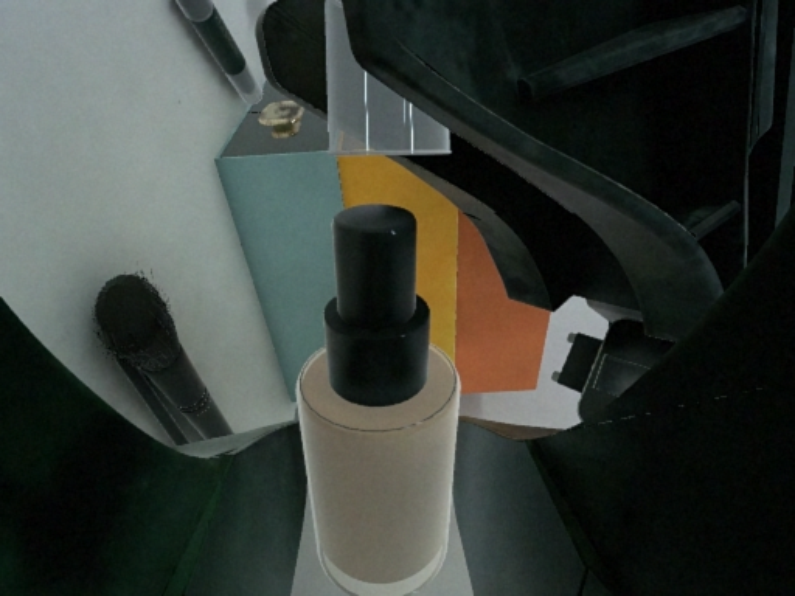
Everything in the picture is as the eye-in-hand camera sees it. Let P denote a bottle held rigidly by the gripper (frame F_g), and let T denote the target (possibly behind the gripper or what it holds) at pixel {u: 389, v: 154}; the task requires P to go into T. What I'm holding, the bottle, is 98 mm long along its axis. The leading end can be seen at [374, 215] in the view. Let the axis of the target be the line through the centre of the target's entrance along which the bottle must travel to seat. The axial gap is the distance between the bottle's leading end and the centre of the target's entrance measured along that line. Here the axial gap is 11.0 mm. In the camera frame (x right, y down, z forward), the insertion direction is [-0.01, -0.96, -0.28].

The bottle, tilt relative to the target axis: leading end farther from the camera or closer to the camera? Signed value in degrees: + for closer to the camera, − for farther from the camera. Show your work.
If it were straight, the bottle would be seen about 96° from end-on
It's seen about 110° from end-on
Its rear end leans 110 - 96 = 14° farther from the camera, so its leading end points closer to the camera
Answer: 14
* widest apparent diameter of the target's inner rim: 118 px
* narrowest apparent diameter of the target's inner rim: 1 px
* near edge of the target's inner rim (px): [390, 153]
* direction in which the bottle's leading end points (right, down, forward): [0.00, -0.87, -0.49]
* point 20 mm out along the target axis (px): [391, 261]
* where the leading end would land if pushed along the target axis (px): [372, 154]
